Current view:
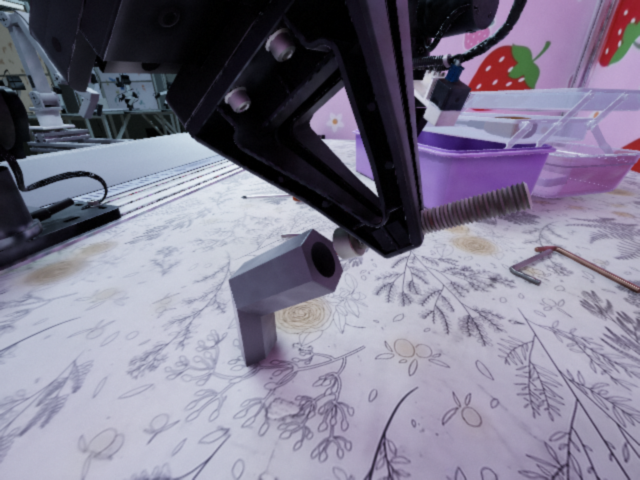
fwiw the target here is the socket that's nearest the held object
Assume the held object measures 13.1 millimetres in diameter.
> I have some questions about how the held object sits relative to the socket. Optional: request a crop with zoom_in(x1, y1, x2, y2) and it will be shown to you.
zoom_in(250, 120, 450, 320)
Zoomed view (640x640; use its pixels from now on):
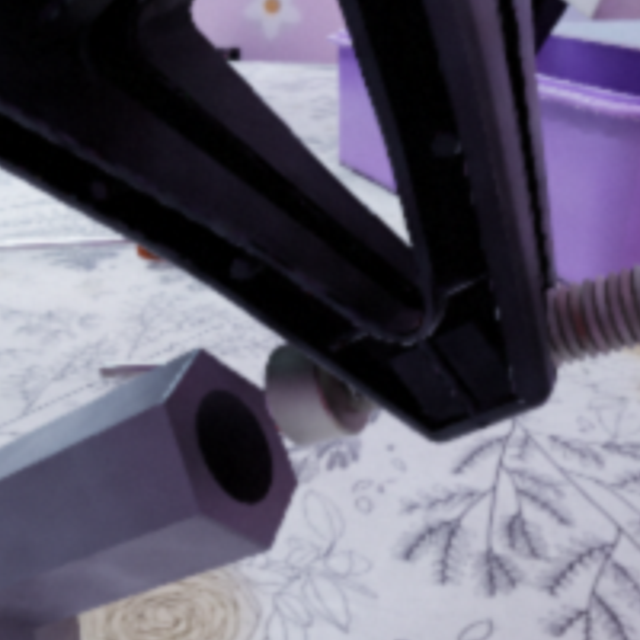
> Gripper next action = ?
Tilt the held object's back end 7.7° toward the top of the picture and 3.0° away from the viewer, pivoting on its leading end. Shift the held object 3 mm toward the bottom of the picture and 4 mm toward the viewer. Then slide it straight in.
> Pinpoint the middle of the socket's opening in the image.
(235, 446)
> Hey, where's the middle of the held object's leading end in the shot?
(290, 396)
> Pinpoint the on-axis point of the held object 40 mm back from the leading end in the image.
(620, 310)
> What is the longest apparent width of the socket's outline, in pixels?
122 px
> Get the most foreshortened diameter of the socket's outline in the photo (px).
66 px
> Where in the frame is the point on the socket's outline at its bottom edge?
(259, 502)
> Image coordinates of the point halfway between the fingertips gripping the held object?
(497, 392)
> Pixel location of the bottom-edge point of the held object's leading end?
(305, 446)
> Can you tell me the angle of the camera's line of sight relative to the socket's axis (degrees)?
57.1°
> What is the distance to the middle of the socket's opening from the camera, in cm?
11.6 cm
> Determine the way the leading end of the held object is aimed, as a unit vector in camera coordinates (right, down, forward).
[-0.79, 0.22, 0.58]
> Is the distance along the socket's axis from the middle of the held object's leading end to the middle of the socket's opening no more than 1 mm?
no
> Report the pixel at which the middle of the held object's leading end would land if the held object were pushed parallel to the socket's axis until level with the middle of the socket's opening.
(240, 418)
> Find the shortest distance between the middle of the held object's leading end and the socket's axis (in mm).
5 mm
